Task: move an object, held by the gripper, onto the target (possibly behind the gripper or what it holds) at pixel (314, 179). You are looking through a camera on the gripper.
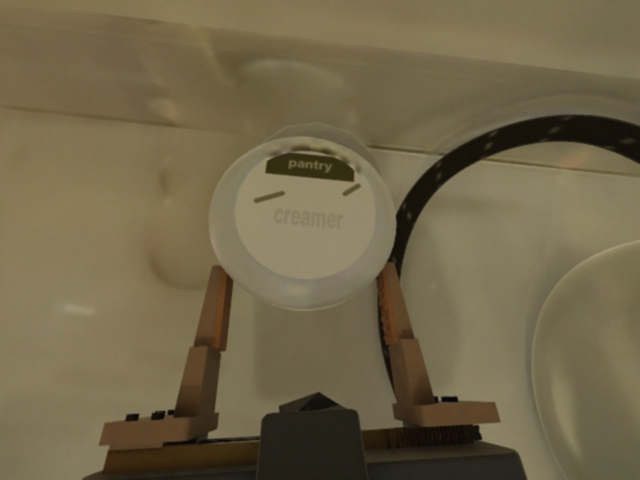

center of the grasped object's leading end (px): [305, 224]
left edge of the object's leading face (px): [218, 218]
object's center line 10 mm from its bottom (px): [305, 217]
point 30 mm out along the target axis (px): [317, 147]
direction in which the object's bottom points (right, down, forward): [-0.06, 0.30, 0.95]
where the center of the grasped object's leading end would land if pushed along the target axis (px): [305, 228]
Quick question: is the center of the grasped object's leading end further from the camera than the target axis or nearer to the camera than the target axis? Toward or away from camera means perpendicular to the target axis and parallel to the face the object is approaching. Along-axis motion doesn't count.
nearer
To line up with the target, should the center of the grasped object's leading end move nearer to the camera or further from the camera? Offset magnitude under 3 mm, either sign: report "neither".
further
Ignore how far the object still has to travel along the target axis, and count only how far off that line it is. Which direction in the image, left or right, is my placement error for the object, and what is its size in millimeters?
Left, 3.5 mm
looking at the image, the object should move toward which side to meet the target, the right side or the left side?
the right side
